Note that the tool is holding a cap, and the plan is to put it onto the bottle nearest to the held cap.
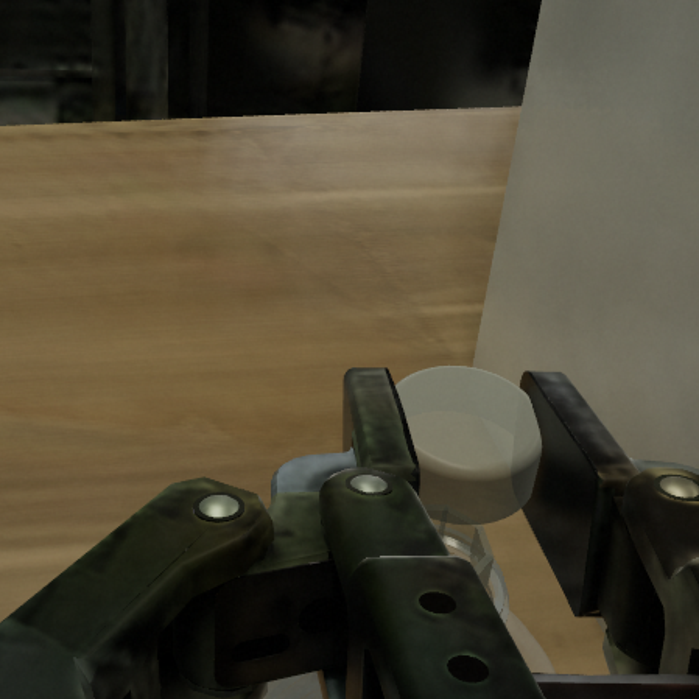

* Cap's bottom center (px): (455,464)
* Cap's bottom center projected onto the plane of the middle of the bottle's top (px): (435,568)
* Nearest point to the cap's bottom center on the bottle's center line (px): (456,439)
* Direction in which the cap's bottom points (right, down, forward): [0.00, 0.80, 0.59]
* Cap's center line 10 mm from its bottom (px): (463,419)
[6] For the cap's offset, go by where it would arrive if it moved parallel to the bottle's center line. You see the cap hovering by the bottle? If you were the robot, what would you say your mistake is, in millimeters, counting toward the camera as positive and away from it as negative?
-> +6.4 mm
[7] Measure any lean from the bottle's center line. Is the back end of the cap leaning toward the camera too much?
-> Yes
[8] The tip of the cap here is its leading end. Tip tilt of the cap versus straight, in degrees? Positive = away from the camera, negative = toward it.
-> +5.0°
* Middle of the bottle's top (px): (437,541)
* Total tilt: 5.1 deg
